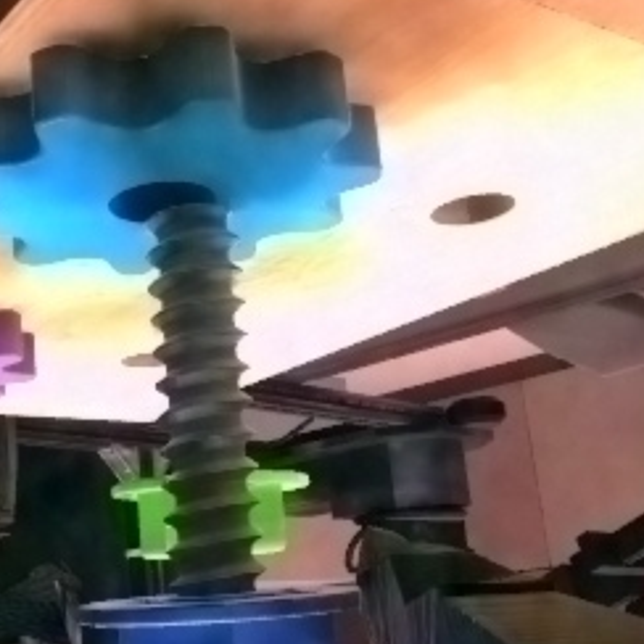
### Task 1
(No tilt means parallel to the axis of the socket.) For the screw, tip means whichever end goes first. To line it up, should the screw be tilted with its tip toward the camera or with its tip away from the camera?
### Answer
Tilt it 5° with its tip away from the camera.
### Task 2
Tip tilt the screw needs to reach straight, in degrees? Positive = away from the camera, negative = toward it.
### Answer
+5°
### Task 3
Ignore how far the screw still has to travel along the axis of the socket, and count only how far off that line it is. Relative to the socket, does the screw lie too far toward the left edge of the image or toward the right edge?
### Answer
It lies too far toward the right edge.
